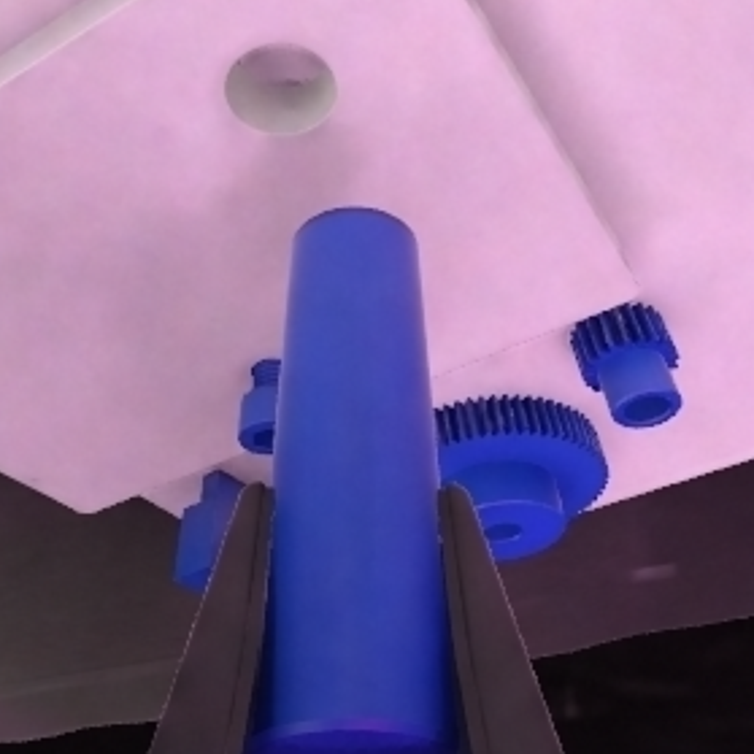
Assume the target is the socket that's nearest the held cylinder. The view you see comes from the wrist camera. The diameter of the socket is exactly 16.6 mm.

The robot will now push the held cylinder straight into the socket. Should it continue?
No. Swing the held cylinder's back end 3° to the right, pivoting on its leading end. Move the held cylinder 9.7 mm to the left and 4.0 mm toward the viewer. Then push it straight in.
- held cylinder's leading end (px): (354, 248)
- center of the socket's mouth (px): (281, 92)
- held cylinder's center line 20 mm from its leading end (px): (354, 394)
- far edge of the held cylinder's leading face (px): (353, 289)
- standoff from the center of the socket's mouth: 28.7 mm
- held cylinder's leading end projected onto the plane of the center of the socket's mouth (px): (344, 111)
